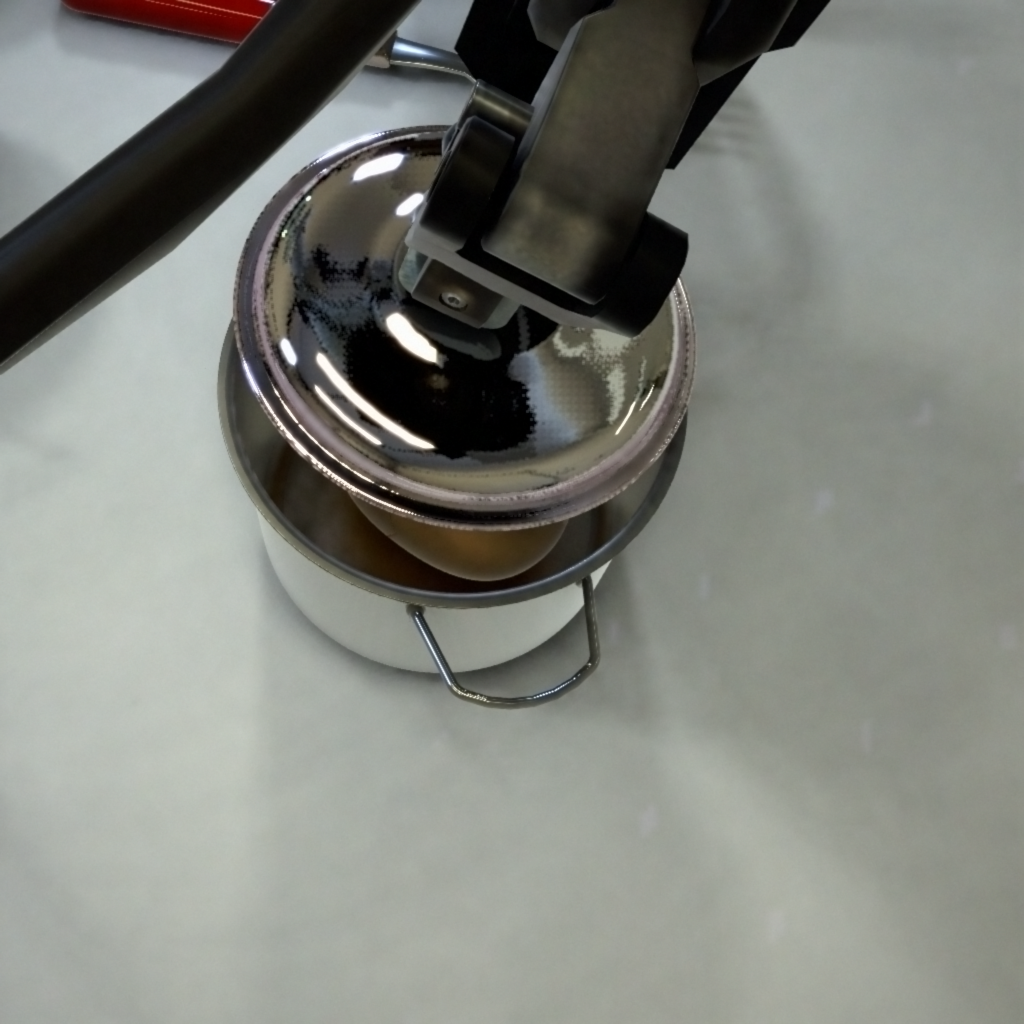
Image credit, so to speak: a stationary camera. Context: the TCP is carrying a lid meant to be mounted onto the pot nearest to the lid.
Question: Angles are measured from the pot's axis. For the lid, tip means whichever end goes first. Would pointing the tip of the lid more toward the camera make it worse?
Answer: Yes
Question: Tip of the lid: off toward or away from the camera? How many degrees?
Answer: Toward, 1.8°
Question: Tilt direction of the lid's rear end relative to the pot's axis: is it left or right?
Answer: Right
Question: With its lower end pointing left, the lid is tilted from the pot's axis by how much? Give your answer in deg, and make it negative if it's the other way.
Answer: 4.6
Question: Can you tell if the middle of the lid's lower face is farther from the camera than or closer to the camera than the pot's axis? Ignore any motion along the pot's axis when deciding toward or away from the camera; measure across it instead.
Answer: Farther
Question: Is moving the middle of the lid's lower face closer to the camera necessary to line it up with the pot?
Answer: Yes
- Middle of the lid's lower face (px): (473, 314)
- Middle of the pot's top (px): (457, 382)
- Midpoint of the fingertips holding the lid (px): (468, 257)
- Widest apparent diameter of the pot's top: 470 px
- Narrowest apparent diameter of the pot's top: 417 px
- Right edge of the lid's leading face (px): (695, 360)
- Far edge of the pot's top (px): (487, 190)
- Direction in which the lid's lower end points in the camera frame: [-0.20, 0.38, 0.90]
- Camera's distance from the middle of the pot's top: 23.9 cm
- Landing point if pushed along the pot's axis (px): (470, 329)
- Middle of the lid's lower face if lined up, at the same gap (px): (460, 368)
